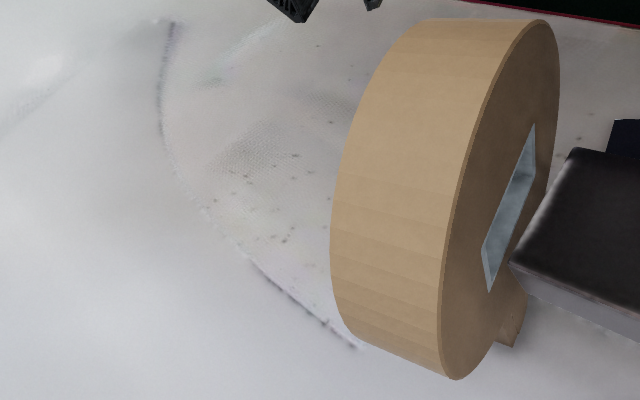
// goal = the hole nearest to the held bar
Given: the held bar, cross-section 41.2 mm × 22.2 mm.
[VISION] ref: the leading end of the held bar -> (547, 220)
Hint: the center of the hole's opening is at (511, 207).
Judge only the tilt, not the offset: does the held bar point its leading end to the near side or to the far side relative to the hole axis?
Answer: far side
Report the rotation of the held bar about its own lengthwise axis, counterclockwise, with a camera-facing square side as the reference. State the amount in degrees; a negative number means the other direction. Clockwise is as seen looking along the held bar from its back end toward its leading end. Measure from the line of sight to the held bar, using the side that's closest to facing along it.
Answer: -21.8
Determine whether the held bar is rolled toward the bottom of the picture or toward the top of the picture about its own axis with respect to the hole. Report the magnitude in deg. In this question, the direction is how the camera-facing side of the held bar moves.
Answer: 9.6° down
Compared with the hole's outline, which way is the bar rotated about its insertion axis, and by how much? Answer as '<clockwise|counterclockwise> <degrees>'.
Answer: counterclockwise 9.6
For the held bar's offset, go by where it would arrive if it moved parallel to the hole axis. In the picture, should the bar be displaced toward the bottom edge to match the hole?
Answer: No
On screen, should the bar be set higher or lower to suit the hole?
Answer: higher
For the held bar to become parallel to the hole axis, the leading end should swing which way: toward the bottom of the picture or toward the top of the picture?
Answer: down
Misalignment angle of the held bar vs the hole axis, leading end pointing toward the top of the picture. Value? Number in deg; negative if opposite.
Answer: 5.6
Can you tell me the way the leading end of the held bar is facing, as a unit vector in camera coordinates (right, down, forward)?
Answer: [-0.64, -0.29, 0.71]
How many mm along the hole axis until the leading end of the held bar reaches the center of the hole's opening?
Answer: 11.0 mm
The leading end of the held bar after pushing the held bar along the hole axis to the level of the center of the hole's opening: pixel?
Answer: (510, 211)
